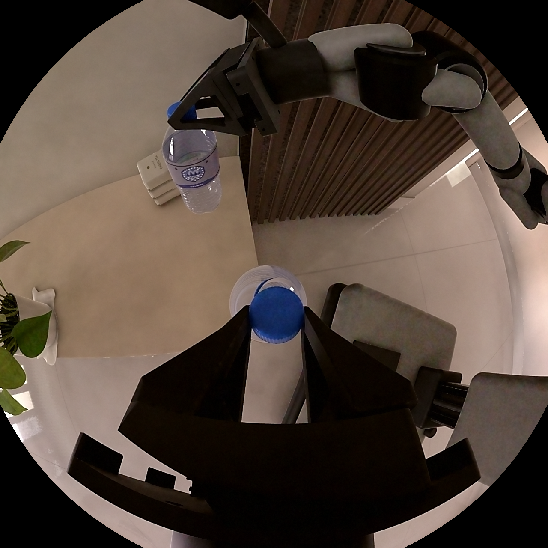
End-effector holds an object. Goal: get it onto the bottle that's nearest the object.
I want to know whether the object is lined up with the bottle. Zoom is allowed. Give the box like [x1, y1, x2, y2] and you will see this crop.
[210, 240, 350, 380]
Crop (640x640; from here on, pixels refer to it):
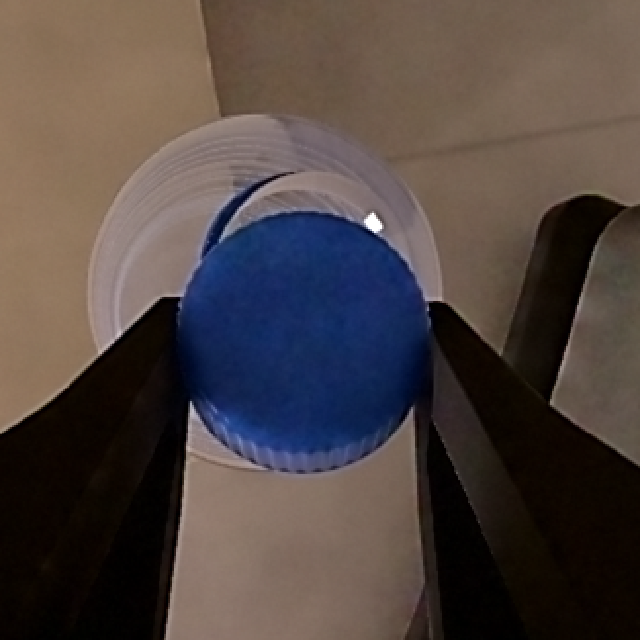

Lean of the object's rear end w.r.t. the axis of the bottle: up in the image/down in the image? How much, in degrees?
Up, 16°

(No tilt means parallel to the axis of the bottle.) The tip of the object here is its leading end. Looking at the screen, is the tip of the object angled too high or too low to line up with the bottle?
Too low

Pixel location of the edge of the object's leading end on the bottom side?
[303, 474]

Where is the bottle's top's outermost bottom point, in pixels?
[317, 365]

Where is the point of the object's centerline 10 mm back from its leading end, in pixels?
[303, 332]

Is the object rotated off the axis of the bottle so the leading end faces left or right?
Right

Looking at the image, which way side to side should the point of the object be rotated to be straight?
Left

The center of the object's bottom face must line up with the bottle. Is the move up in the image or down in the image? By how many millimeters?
Up, 11.5 mm

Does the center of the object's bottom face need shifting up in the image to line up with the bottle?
Yes

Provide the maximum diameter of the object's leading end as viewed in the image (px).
240 px

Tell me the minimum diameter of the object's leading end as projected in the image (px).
229 px

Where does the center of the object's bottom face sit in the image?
[302, 355]

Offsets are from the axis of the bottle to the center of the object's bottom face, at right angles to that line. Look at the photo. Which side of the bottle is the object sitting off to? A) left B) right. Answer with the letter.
A

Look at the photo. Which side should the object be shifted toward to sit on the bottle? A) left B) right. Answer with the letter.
B

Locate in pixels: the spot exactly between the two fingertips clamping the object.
[303, 339]

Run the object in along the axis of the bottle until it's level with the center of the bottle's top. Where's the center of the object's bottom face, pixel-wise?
[294, 355]
